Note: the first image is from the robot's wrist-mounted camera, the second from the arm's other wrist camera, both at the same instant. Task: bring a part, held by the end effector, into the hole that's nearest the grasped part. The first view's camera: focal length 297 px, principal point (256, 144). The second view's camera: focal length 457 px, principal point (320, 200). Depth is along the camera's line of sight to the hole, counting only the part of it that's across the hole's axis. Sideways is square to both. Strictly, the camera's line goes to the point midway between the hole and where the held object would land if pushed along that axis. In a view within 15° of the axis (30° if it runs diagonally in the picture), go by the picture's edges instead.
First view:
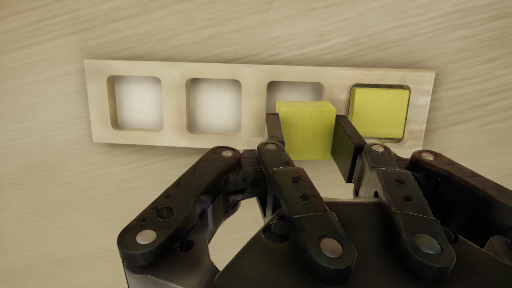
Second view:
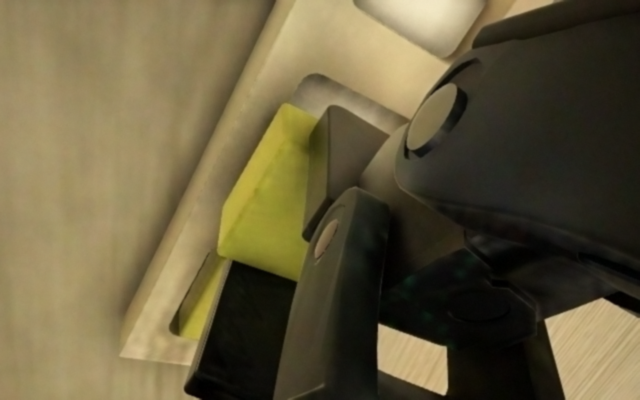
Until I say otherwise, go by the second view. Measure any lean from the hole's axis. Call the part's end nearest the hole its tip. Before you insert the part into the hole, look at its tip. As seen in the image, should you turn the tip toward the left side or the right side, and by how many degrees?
The left side, 10 degrees

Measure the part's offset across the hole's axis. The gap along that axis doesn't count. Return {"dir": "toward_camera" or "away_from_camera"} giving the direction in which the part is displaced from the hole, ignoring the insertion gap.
{"dir": "toward_camera"}

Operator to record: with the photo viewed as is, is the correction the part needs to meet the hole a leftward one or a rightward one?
Rightward

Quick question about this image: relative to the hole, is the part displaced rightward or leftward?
It's displaced leftward.
